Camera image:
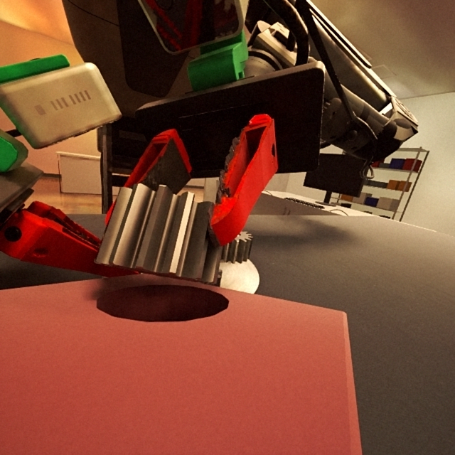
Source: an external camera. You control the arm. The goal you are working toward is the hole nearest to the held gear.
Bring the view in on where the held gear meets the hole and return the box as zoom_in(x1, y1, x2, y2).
zoom_in(40, 170, 300, 430)
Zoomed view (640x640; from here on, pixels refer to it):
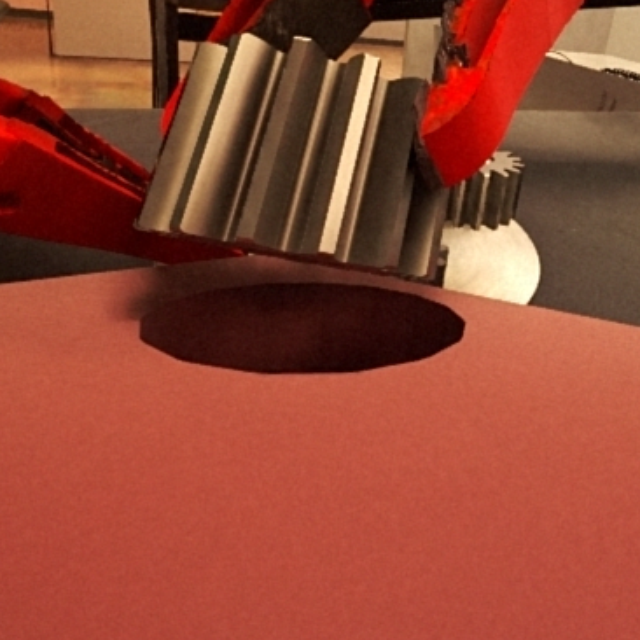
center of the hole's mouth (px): [315, 315]
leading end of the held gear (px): [293, 257]
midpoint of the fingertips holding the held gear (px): [297, 185]
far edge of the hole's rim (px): [315, 282]
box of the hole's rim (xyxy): [139, 282, 465, 374]
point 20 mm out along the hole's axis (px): [328, 177]
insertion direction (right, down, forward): [-0.08, 0.99, -0.07]
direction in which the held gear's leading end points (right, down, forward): [-0.16, 0.94, -0.30]
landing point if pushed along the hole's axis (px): [287, 311]
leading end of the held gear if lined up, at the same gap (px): [320, 260]
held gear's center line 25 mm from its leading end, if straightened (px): [309, 90]

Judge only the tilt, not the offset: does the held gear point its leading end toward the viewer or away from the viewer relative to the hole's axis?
toward

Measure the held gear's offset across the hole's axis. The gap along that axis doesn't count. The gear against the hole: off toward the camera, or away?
away

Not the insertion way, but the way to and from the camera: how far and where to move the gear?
2.1 mm closer to the camera

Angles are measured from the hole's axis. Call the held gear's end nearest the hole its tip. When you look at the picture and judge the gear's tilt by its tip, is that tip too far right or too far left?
The tip is too far left.

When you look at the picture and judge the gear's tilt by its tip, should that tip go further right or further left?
The tip should go further right.

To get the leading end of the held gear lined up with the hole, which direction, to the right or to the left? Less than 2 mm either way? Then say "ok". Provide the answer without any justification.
right

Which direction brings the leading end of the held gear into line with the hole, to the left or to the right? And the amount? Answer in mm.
right, 3.9 mm
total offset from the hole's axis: 4.4 mm
